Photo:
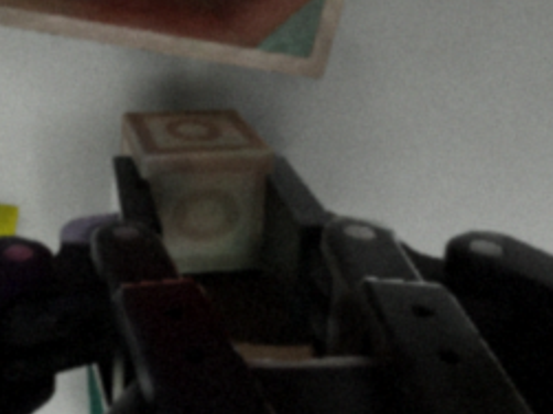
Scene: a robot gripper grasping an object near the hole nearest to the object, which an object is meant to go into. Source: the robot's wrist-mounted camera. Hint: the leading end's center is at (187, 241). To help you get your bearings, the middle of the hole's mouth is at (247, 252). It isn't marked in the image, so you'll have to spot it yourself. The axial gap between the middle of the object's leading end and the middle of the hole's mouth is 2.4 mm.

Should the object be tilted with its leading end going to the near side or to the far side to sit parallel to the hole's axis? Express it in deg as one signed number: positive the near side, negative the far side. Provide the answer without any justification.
0
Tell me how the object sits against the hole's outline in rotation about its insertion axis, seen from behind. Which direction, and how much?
Counterclockwise, 5 degrees
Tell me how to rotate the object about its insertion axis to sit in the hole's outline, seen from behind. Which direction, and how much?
Clockwise, 5 degrees
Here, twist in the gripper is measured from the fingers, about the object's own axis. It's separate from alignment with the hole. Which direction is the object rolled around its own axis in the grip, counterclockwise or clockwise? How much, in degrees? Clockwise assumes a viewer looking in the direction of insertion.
counterclockwise, 5°
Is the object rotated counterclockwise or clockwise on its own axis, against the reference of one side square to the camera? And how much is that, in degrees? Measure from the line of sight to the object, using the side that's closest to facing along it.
counterclockwise, 15°
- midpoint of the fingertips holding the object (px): (195, 193)
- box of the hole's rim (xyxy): [177, 222, 330, 287]
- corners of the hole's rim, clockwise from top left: (177, 222), (291, 222), (330, 286), (196, 287)
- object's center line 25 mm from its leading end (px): (192, 146)
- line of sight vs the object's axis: 61°
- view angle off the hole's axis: 60°
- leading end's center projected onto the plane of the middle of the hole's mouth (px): (187, 250)
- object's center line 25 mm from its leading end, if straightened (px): (192, 146)
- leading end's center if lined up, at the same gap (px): (248, 243)
